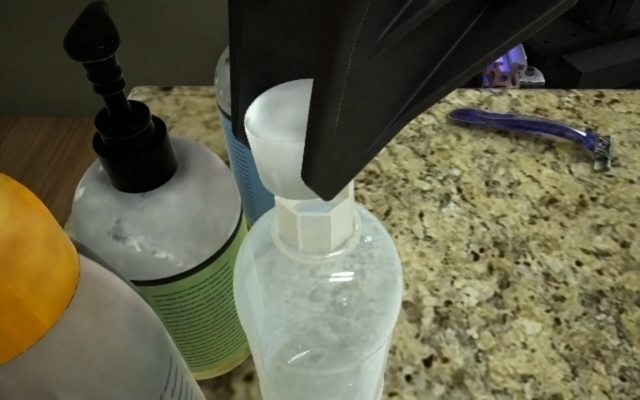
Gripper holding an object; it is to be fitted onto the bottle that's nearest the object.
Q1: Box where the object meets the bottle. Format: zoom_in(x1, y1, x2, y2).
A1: zoom_in(230, 70, 390, 230)
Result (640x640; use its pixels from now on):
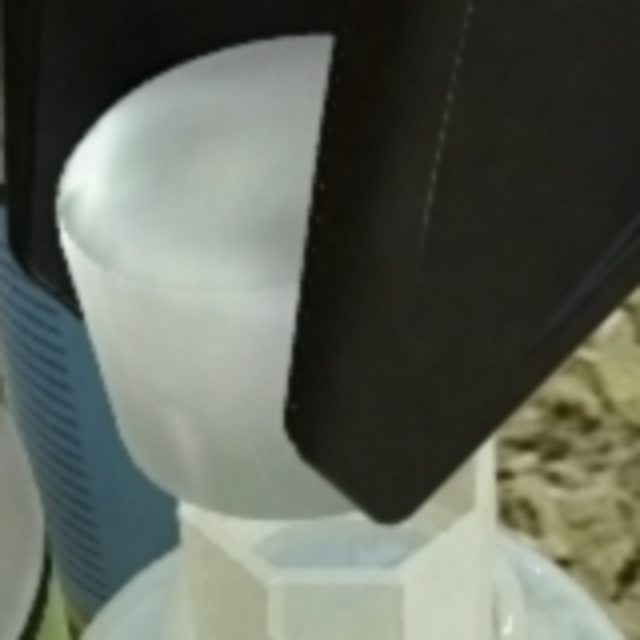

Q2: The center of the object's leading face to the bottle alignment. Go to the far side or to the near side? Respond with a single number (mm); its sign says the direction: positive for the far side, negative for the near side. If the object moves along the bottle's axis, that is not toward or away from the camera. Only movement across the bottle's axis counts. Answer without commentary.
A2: -4

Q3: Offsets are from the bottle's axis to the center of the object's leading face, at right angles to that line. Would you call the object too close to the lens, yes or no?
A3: No

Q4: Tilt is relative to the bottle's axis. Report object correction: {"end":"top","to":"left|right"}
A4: {"end":"top","to":"right"}

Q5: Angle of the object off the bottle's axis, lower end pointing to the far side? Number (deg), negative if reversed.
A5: -4.5

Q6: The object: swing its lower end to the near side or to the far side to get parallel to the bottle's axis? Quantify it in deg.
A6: far side, 4.5 degrees
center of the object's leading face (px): (321, 377)
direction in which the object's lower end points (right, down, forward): [0.16, 0.71, 0.69]
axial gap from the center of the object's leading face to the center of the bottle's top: 4 mm
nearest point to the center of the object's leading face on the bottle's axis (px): (337, 420)
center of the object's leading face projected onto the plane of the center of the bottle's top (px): (323, 422)
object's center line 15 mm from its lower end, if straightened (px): (313, 208)
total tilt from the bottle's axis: 9.4 degrees
